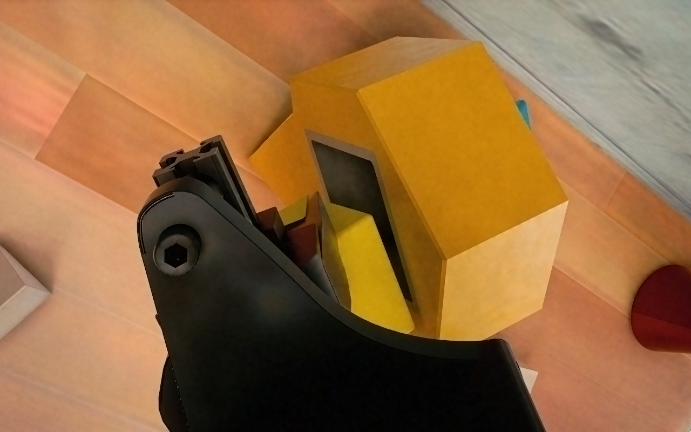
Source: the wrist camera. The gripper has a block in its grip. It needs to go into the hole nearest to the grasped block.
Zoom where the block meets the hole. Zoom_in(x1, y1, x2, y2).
zoom_in(210, 82, 560, 432)
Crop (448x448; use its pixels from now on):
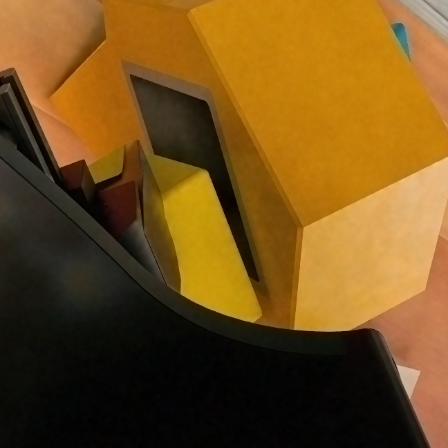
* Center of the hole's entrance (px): (191, 173)
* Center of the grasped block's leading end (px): (192, 226)
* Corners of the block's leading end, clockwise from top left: (123, 143), (208, 167), (265, 315), (178, 275)
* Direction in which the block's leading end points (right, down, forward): [0.79, -0.48, 0.39]
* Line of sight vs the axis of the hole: 71°
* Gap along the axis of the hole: 4 mm
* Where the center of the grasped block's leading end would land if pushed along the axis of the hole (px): (212, 216)
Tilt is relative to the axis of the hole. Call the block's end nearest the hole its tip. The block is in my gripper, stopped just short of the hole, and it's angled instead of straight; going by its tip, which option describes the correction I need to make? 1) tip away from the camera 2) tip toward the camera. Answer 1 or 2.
2
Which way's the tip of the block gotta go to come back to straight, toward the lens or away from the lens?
Toward
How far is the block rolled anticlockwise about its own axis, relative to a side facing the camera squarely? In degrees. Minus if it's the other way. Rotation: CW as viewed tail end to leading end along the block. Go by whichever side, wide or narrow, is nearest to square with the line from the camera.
-27
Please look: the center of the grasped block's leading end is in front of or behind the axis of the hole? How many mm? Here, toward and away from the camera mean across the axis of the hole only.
In front, 1 mm
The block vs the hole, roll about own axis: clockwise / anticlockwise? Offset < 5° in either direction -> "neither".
neither
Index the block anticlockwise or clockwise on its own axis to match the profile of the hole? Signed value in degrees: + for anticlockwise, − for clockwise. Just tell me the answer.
0
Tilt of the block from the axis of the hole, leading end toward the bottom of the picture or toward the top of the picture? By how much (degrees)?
Up, 7°
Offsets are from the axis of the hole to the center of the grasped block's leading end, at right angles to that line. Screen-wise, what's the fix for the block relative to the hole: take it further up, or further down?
Take it further up on the screen.
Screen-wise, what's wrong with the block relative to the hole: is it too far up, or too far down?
It's too far down on the screen.
